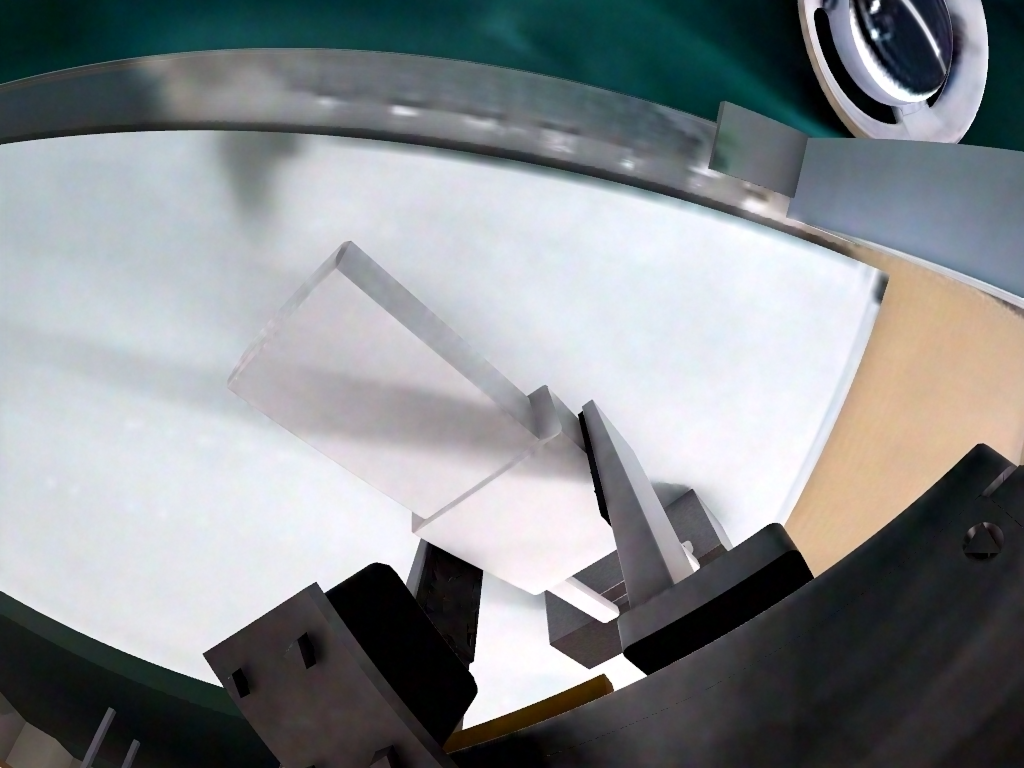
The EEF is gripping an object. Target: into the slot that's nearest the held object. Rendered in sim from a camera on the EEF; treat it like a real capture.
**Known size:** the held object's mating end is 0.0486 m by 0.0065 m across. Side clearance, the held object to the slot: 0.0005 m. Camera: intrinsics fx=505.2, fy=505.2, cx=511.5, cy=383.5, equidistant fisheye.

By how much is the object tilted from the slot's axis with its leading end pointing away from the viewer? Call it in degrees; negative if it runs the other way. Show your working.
If it were straight, the object would be seen about 43° from end-on
It's seen about 33° from end-on
Its tail end leans 43 - 33 = 10° toward the viewer, so its leading end points away from the viewer
Answer: 10
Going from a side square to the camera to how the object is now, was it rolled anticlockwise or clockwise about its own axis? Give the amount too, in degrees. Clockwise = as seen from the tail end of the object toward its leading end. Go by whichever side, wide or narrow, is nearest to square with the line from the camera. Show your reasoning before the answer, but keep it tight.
Across its leading end, its midline runs from [602, 619] to [698, 562]
Square to the camera, that would run from [614, 638] to [682, 545]
So it's rolled about 28° clockwise
Answer: clockwise, 28°
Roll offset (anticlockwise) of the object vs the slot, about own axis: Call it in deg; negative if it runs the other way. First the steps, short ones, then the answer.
Across its leading end, its midline runs from [602, 619] to [698, 562]
Matched to the slot, that would run from [602, 619] to [698, 562]
So it's rolled about 0°
Answer: 0
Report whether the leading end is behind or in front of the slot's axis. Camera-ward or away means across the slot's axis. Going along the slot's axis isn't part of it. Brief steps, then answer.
Leading end at [649, 592], slot at [638, 579]
Gap along the axis ≈ 1.4 mm
Pushed straight in, it lands at [651, 593]
Its miss has a component of 19.1 px toward the viewer
Scale that way ≈ 1.63 px/mm
Offset = 19.1 / 1.63 = 11.7 mm
Answer: in front
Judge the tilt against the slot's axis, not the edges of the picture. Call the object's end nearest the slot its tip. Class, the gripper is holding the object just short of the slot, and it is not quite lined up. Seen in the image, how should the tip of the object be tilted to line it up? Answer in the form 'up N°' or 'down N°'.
down 4°
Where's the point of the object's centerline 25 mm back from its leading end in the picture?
[620, 572]
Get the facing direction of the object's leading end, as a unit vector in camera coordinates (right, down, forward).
[0.63, 0.59, 0.50]
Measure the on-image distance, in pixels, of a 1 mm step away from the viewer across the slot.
1.6
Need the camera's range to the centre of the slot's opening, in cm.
22.8 cm
